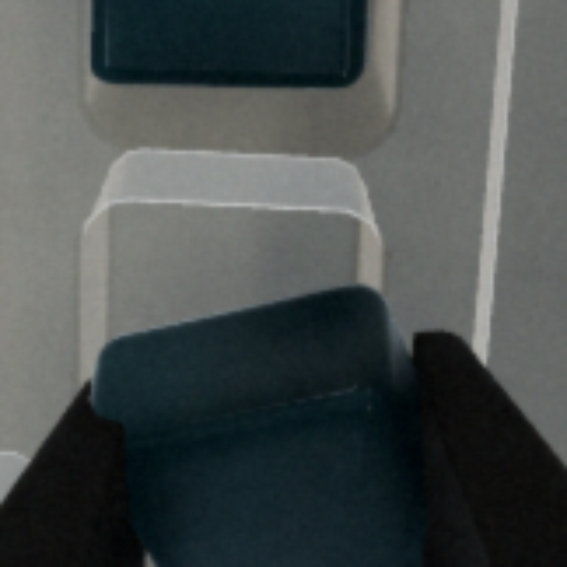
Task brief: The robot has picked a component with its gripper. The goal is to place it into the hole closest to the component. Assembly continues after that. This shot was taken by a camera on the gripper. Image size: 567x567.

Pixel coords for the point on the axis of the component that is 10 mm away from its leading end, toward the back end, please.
(278, 521)

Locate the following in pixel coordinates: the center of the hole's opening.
(227, 353)

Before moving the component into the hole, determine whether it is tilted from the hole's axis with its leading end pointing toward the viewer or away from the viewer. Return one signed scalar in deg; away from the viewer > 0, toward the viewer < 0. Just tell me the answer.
-19

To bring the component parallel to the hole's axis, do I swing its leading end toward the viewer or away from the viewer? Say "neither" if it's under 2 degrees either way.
away

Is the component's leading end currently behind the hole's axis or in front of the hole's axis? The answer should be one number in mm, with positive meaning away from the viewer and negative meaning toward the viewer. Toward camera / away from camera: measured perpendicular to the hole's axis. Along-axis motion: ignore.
-0.6

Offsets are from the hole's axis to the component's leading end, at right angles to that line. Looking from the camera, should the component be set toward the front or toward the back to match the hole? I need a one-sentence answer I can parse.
It should be set toward the back.

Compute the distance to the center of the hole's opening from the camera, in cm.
12.2 cm

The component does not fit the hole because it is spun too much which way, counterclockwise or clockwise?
counterclockwise

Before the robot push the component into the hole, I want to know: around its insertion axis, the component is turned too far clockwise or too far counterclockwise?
Too far counterclockwise

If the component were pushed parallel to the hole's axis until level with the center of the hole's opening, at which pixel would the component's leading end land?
(280, 347)

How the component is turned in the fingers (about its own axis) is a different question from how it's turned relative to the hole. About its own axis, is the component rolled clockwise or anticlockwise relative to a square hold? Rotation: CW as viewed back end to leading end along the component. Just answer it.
anticlockwise

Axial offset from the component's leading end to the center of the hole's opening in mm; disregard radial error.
6.3 mm

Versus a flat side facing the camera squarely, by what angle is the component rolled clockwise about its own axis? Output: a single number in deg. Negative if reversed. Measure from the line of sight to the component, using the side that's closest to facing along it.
-19

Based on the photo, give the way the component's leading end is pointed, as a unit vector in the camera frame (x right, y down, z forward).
[0.03, -0.53, 0.85]

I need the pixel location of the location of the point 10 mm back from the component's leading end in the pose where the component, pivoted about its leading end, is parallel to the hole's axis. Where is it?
(280, 482)
